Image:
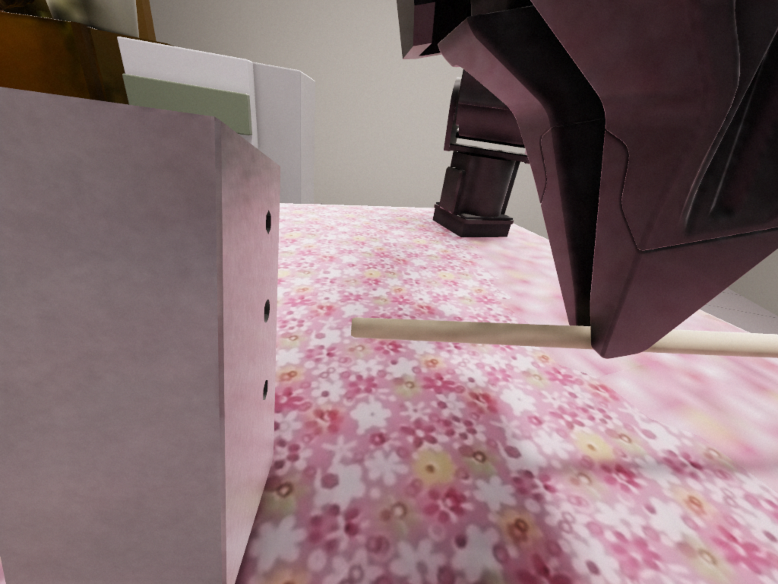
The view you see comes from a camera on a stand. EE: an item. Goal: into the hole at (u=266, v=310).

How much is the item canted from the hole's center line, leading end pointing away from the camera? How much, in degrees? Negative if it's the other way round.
0.9
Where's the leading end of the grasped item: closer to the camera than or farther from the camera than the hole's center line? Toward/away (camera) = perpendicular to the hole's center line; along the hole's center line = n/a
Closer
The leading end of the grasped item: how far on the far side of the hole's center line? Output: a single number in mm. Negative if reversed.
-6.9
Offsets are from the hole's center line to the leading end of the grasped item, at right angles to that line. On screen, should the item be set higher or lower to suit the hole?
higher
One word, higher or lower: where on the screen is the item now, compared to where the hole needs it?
lower
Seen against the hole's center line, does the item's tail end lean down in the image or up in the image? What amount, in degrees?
0.5° up
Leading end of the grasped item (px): x=351, y=327
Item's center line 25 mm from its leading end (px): x=459, y=331
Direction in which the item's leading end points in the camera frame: [-0.99, -0.06, -0.13]
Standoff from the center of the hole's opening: 19.8 mm
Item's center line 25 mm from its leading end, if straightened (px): x=458, y=332
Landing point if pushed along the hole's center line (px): x=258, y=322
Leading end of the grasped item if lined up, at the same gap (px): x=351, y=315
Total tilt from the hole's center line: 1.0°
